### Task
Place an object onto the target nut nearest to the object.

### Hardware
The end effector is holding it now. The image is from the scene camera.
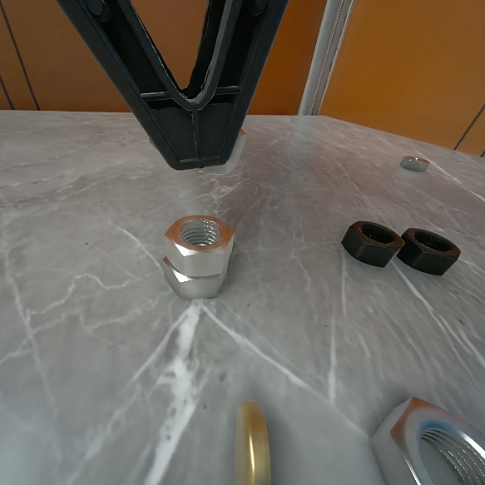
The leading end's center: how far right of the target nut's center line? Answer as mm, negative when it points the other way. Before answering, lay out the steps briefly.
Leading end at (194, 157), target nut at (200, 230)
Gap along the axis ≈ 27.1 mm
Pushed straight on, it lands at (193, 230)
Its miss has a component of 7.0 px left
Scale that way ≈ 2.71 px/mm
Offset = 7.0 / 2.71 = 2.6 mm
Final answer: -2.6
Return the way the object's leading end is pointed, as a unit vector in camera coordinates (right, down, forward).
[-0.33, 0.80, 0.50]
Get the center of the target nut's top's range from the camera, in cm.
8.2 cm
